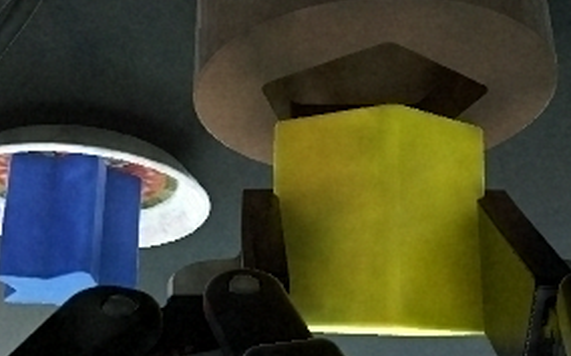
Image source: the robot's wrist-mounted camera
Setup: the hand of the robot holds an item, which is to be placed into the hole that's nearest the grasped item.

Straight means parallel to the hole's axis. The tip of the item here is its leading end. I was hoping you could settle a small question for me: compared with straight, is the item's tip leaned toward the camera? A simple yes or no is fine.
Yes
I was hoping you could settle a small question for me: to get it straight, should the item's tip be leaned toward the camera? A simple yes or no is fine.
No
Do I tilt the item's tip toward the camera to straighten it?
No.
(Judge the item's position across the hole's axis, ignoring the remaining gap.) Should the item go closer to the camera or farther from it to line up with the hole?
Farther
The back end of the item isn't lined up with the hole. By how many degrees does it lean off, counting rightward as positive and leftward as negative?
-3°
